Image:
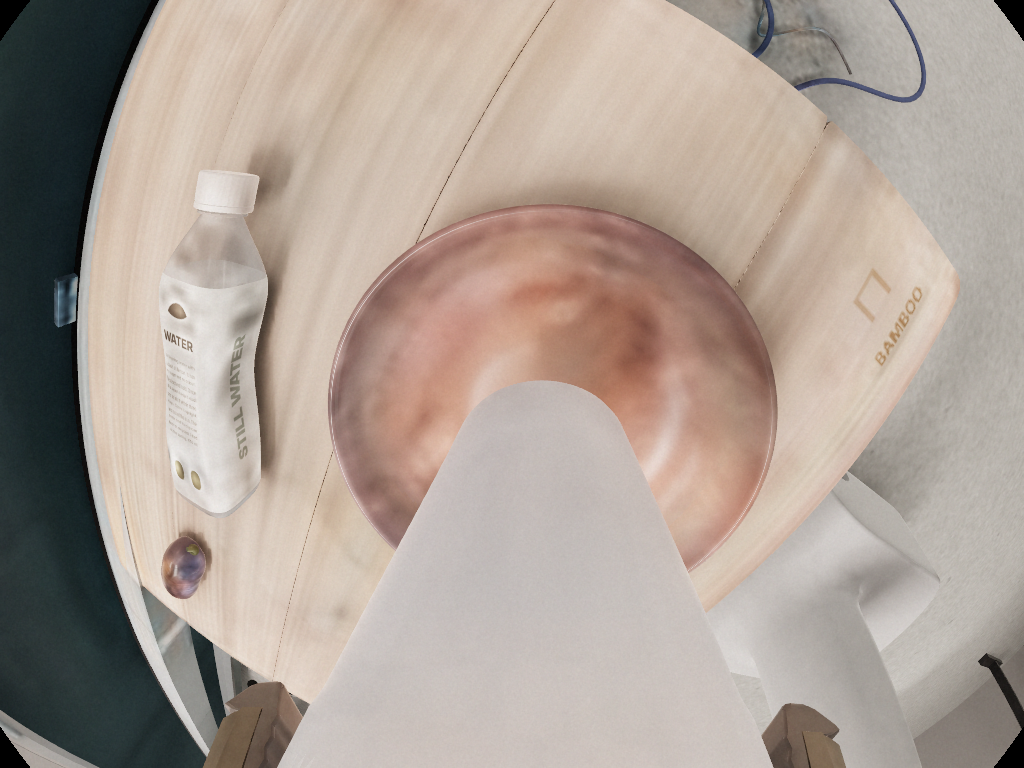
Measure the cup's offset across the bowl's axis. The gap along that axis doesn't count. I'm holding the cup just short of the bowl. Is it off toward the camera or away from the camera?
It's off toward the camera.
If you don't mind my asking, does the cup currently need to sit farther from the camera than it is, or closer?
farther
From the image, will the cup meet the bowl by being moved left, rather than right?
No
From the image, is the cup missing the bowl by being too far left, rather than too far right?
Yes
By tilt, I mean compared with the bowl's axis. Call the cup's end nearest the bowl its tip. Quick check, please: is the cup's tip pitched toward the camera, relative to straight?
Yes
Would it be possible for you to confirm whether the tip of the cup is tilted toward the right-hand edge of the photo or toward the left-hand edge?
It is tilted toward the left-hand edge.
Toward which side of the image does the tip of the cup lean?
Left
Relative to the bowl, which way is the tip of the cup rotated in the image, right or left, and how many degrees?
Left, 5 degrees
